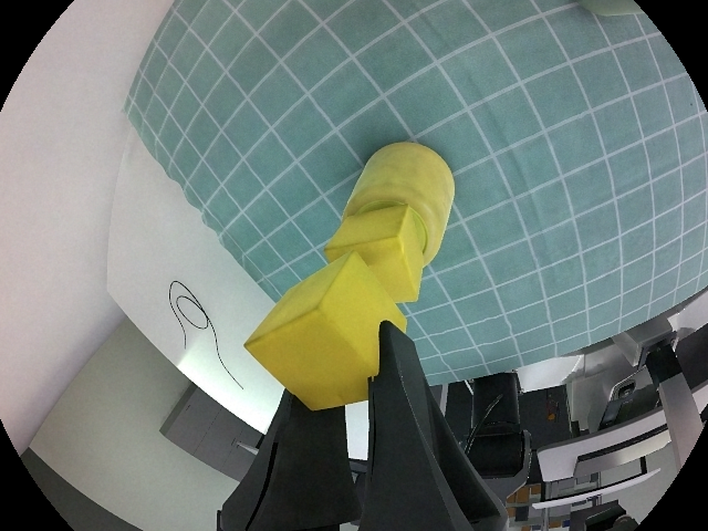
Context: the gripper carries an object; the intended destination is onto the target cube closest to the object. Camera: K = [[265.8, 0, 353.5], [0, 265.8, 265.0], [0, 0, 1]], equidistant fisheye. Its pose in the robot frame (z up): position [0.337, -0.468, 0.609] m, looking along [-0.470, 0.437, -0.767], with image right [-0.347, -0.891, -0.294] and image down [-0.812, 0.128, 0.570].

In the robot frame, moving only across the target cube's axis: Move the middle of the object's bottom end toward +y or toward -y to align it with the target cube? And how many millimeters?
-y, 4.1 mm
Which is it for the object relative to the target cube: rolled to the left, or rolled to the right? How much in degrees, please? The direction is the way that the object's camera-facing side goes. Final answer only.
Left, 18°
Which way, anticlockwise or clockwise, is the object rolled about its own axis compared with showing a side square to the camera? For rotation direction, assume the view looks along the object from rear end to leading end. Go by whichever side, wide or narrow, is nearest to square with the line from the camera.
Clockwise
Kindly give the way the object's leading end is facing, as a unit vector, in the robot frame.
[-0.13, 0.10, -0.99]
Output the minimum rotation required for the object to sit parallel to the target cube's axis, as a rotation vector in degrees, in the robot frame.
[-6, -7, 0]
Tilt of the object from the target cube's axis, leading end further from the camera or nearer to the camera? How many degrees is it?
Further, 9°
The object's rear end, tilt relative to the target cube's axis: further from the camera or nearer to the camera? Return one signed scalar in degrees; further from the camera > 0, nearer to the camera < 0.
-9
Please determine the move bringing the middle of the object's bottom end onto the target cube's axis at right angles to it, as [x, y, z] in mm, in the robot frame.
[-2.5, -4.1, 0.0]
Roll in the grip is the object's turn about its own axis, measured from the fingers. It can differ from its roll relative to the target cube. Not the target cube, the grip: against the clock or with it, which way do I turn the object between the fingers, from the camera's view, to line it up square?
with
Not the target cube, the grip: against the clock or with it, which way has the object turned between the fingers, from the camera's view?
against
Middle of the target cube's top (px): (370,276)
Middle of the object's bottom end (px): (345,304)
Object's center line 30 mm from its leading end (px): (319,360)
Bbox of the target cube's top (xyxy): [321, 235, 418, 307]
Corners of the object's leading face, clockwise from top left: (288,289), (354,247), (408,319), (339,347)
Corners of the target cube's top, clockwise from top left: (321,249), (398,235), (418,302), (349,307)
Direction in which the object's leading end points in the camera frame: [0.24, -0.44, 0.86]
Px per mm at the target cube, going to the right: 2.3
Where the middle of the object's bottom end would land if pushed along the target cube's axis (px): (360,273)
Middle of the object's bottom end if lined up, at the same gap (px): (357,308)
